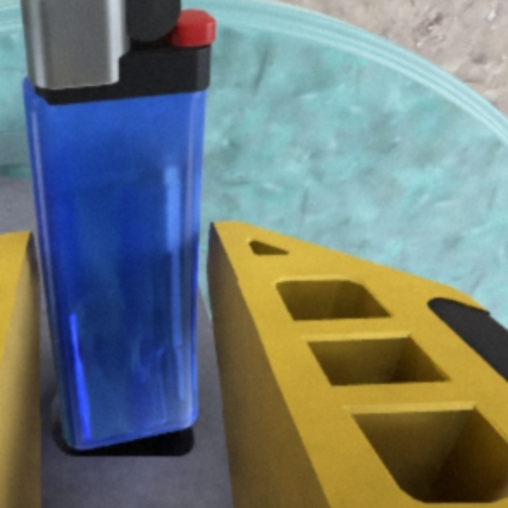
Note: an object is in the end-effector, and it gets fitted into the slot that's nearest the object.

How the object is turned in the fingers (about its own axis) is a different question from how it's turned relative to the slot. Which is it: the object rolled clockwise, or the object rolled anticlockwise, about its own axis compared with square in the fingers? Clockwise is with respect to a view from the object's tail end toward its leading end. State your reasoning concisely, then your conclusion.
Across its leading end, its midline runs from x=61, y=426 to x=193, y=405
Square in the fingers, that would run from x=61, y=418 to x=196, y=413
So it's rolled about 8° anticlockwise
=> Anticlockwise
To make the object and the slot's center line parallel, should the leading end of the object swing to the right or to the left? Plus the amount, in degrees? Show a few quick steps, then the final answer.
Leading end at x=128, y=415
50 mm back along its center line: x=122, y=183
If it were straight, that would be at x=195, y=188
The difference has a component of 70.6 px to the left
At about 6.81 px/mm, that's 70.6 / 6.81 = 10.4 mm
Its tail end leans asin(10.4 / 50) = 12° that way, so its leading end points to the right
=> Left, 12 degrees
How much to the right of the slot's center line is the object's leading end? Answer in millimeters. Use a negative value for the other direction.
0.6
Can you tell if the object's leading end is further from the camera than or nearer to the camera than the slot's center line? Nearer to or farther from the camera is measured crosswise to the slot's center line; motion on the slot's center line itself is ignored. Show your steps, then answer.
Leading end at x=128, y=415, slot at x=122, y=424
Gap along the axis ≈ 5.0 mm
Pushed straight in, it lands at x=123, y=433
Its miss has a component of 8.4 px nearer to the camera
Scale that way ≈ 4.54 px/mm
Offset = 8.4 / 4.54 = 1.9 mm
=> Nearer
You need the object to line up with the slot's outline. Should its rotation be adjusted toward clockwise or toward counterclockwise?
It should be adjusted toward clockwise.
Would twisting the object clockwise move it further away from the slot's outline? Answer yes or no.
No
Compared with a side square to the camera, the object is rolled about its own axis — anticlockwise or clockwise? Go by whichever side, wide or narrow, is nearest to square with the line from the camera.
Anticlockwise
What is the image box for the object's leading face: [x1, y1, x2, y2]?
[61, 384, 196, 452]
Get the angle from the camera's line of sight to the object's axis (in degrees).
38 degrees
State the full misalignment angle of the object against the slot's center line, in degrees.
12 degrees
